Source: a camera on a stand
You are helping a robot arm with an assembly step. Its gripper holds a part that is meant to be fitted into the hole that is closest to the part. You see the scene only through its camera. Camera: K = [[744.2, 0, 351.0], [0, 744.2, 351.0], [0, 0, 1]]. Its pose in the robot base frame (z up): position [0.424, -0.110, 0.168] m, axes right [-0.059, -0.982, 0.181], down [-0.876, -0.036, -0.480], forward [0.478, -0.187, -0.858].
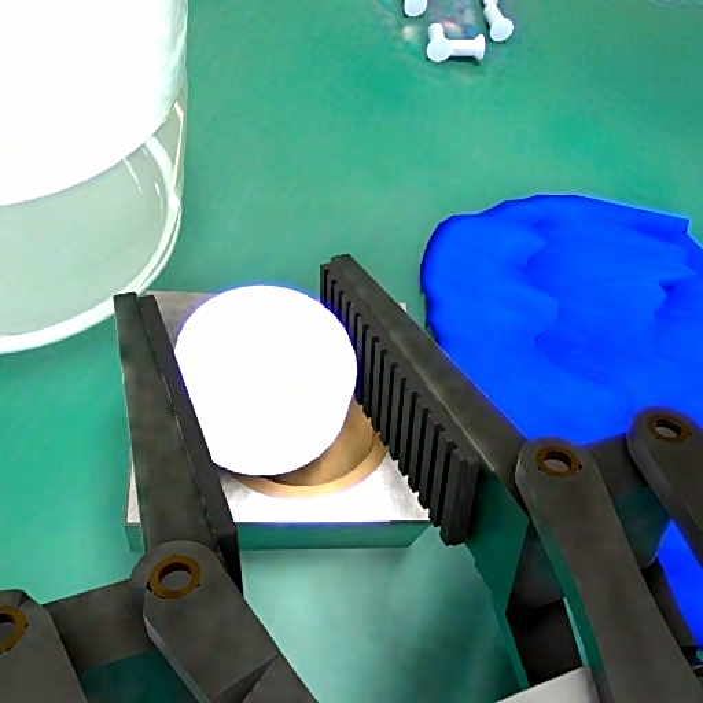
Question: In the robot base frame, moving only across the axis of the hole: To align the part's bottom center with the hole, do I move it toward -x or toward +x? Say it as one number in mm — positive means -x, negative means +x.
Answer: -1

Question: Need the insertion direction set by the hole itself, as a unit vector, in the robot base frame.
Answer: [0.00, 0.00, -1.00]

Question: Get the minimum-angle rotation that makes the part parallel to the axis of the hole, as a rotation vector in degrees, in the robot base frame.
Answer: [0, -1, 0]

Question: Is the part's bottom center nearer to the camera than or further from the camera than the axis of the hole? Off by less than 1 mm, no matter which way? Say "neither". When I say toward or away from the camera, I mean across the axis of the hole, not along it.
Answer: nearer

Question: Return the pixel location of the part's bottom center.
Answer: x=261, y=395

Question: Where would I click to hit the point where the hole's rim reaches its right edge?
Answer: x=381, y=424

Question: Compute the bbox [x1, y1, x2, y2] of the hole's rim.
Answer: [214, 332, 381, 486]

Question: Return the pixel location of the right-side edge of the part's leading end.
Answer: x=344, y=414

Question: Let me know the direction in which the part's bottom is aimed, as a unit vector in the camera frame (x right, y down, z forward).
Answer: [-0.18, 0.49, 0.85]

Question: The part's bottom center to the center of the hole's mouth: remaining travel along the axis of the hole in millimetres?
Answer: 6 mm

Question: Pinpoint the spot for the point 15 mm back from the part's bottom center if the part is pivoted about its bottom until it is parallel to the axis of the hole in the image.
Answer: x=267, y=362

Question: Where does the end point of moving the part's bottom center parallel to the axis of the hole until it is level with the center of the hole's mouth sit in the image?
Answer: x=259, y=407

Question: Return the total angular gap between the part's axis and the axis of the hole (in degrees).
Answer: 1°
